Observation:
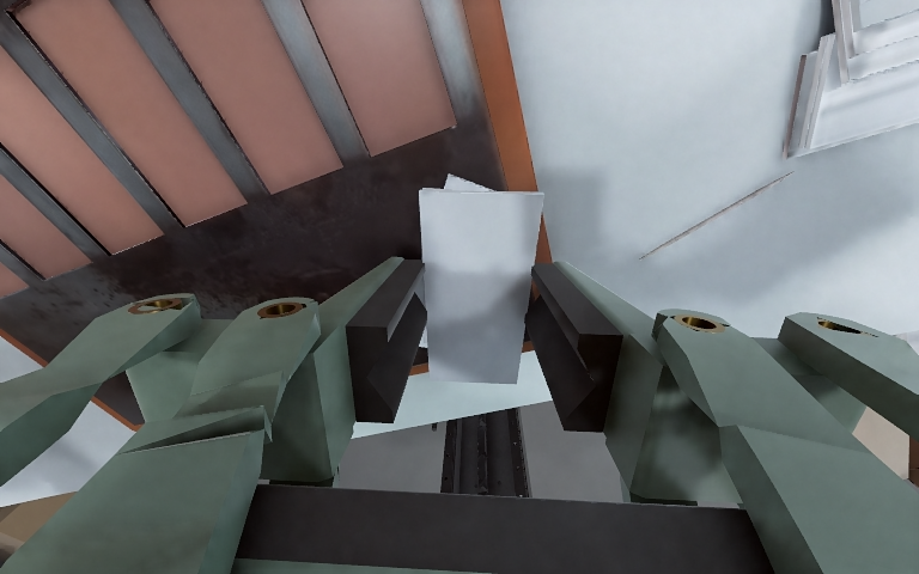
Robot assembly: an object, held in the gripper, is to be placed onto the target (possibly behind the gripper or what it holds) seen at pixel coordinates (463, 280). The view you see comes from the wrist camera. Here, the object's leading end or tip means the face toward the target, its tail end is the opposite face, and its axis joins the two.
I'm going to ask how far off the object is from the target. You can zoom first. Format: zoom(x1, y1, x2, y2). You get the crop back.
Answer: zoom(290, 110, 660, 480)
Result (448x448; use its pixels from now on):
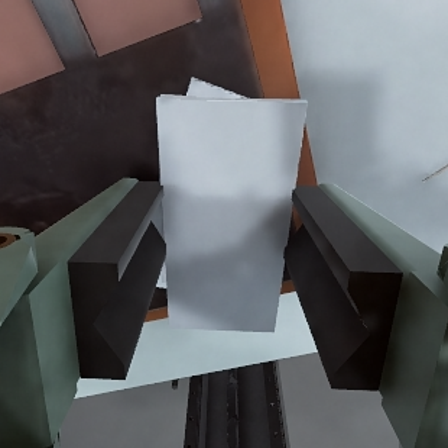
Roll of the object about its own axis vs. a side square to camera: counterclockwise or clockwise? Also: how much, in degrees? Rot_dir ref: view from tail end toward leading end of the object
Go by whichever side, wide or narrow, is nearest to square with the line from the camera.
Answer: Clockwise, 2°
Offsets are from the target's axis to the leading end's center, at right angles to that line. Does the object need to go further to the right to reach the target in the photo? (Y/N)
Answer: N
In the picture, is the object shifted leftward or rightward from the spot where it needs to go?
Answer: It's shifted rightward.
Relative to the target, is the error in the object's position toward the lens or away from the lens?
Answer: Toward the lens
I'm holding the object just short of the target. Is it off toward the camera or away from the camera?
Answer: It's off toward the camera.
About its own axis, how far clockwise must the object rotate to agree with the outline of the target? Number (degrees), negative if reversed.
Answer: 3
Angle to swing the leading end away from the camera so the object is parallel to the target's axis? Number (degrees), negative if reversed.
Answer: -1
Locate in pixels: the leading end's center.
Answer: (225, 232)
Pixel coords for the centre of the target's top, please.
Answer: (210, 206)
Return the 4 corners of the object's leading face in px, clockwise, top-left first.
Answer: (157, 96), (306, 99), (273, 327), (169, 323)
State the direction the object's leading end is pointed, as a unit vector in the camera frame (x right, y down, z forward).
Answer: [0.04, -0.50, 0.86]
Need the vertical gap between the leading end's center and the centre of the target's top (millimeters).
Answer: 26 mm
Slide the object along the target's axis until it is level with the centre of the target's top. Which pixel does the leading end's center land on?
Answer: (225, 190)
